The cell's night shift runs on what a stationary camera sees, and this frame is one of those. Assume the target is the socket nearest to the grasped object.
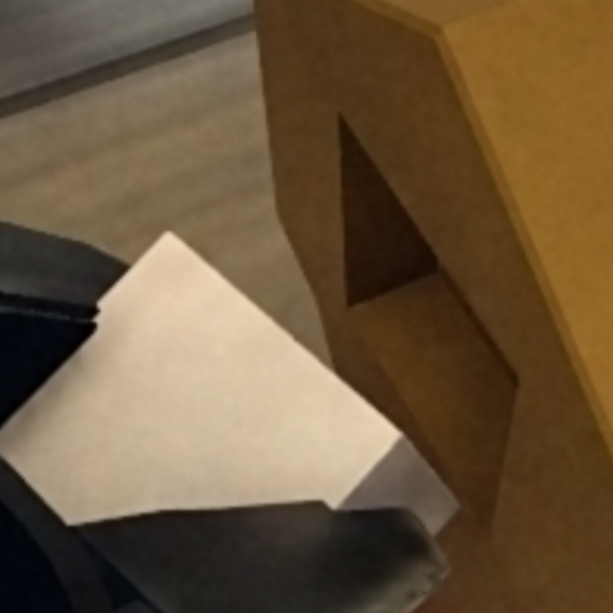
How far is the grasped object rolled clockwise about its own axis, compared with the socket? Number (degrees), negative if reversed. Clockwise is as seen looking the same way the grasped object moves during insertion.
3

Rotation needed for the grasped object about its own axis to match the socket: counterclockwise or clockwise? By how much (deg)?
counterclockwise, 3°

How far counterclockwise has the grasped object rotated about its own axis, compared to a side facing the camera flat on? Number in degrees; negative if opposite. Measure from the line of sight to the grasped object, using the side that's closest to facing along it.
23

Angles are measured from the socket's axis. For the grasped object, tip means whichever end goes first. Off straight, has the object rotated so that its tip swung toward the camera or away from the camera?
Toward the camera

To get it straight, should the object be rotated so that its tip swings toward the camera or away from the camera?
Away from the camera

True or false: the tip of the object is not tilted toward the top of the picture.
False

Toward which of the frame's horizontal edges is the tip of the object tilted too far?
Toward the top edge

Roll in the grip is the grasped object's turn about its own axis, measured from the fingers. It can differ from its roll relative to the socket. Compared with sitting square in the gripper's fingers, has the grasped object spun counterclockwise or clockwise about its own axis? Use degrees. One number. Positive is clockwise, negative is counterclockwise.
0

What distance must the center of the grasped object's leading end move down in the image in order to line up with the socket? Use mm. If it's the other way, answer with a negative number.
0.0

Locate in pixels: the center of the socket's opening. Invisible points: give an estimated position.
(419, 338)

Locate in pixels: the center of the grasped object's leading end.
(327, 378)

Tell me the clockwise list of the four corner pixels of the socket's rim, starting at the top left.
(338, 109), (519, 378), (490, 537), (346, 309)

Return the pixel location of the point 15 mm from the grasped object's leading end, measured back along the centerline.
(218, 497)

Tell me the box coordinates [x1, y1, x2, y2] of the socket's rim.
[338, 109, 519, 537]

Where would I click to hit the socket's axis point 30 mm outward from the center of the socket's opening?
(123, 469)

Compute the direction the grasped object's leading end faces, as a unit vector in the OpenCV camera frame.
[0.66, -0.74, 0.11]

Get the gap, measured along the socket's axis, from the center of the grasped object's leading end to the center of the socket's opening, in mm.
9.8 mm

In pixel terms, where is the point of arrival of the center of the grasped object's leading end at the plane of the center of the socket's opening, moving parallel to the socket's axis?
(419, 338)

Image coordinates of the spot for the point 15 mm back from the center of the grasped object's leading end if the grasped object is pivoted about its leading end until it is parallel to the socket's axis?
(178, 444)

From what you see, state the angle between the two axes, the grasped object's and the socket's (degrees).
25°
